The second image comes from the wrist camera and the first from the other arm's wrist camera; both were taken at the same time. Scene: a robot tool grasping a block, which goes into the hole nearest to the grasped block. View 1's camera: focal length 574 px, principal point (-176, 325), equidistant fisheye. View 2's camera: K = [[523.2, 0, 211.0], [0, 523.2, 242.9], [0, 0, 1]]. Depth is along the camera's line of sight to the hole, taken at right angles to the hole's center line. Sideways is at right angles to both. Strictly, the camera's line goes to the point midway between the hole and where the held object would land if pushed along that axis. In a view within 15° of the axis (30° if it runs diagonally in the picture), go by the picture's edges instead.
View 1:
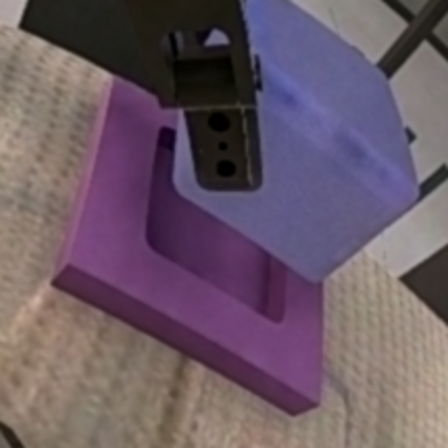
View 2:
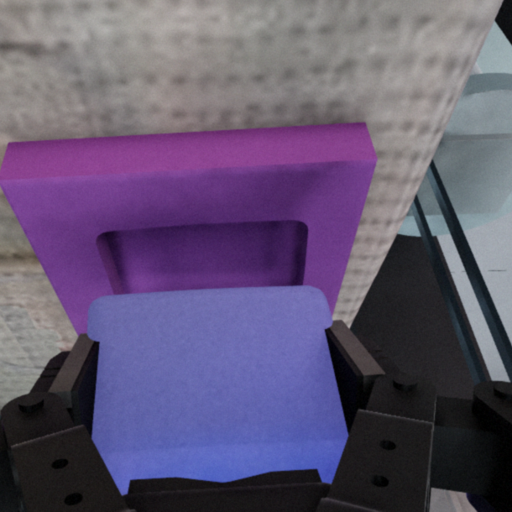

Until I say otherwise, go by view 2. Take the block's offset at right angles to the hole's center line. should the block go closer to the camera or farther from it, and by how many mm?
farther from the camera, 5.0 mm
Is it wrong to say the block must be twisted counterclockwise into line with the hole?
No
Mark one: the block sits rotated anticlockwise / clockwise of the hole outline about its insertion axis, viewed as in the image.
clockwise
